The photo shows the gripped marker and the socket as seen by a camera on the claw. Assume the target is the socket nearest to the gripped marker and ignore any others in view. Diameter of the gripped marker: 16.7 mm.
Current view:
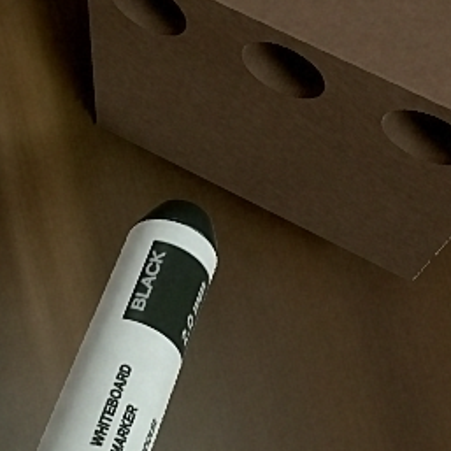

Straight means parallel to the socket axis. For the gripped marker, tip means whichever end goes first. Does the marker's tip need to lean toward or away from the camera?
It needs to lean toward the camera.

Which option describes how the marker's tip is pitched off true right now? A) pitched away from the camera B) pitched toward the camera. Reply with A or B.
A

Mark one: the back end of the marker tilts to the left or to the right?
right

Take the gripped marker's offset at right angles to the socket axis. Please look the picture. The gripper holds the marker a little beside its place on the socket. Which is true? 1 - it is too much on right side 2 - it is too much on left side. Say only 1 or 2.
2

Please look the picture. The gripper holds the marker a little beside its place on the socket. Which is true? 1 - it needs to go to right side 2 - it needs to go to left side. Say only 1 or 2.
1

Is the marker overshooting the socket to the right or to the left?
left
